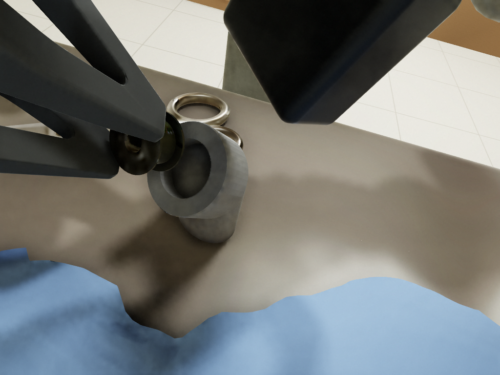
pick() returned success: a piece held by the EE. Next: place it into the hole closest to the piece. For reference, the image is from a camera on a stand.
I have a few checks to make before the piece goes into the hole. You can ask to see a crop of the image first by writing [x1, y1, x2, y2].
[110, 50, 280, 220]
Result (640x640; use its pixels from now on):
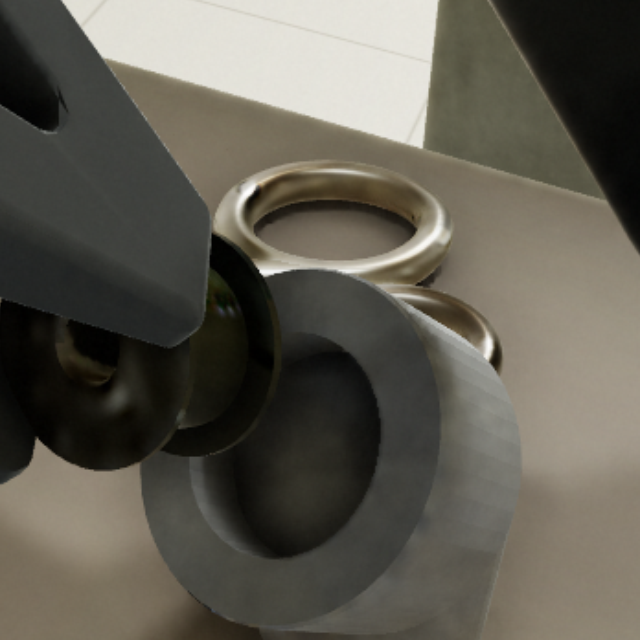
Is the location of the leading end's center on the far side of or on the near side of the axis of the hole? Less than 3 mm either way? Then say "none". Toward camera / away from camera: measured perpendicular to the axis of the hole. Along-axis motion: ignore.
far side
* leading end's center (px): (188, 342)
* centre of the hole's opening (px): (280, 444)
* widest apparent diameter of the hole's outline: 230 px
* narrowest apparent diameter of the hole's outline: 185 px
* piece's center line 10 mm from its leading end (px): (103, 344)
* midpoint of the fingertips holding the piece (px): (114, 356)
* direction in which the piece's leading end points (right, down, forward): [0.41, -0.16, 0.90]
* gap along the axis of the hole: 1.1 cm
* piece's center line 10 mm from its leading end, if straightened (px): (103, 308)
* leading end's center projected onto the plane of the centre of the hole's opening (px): (264, 372)
